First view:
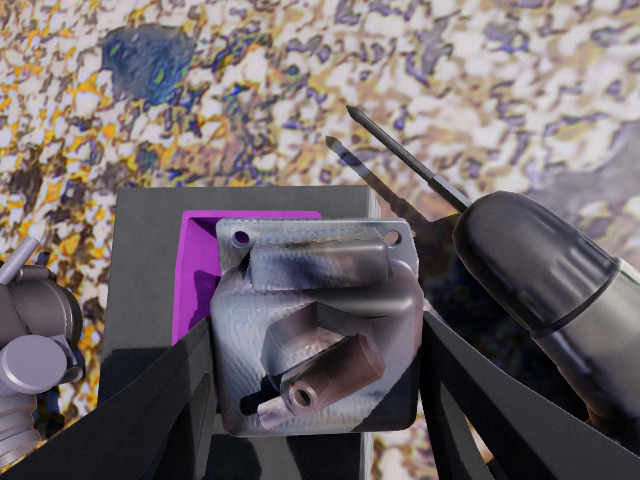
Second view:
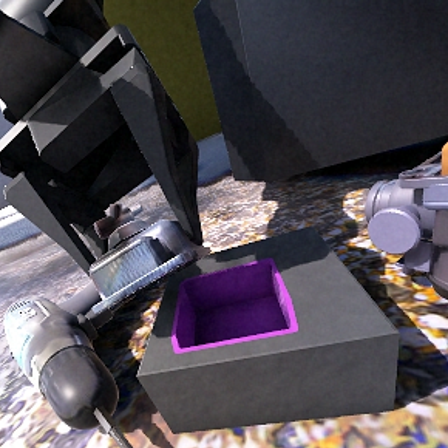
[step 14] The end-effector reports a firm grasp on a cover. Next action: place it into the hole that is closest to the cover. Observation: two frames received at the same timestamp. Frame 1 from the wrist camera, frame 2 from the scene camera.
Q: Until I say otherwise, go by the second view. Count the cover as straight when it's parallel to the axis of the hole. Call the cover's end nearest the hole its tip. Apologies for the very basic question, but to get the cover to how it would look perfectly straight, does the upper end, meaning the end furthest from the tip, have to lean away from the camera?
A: No

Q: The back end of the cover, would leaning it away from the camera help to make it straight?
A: No

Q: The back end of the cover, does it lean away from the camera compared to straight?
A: Yes

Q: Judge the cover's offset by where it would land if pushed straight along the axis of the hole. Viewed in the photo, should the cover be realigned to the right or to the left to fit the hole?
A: Right

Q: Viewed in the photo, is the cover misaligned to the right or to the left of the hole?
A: Left

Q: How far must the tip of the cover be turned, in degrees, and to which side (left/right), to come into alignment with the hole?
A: 8 degrees, left

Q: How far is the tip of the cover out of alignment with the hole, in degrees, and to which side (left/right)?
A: 8 degrees, right

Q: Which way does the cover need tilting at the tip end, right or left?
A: Left

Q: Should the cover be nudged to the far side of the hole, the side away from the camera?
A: No

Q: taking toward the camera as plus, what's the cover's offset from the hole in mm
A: -10.4 mm
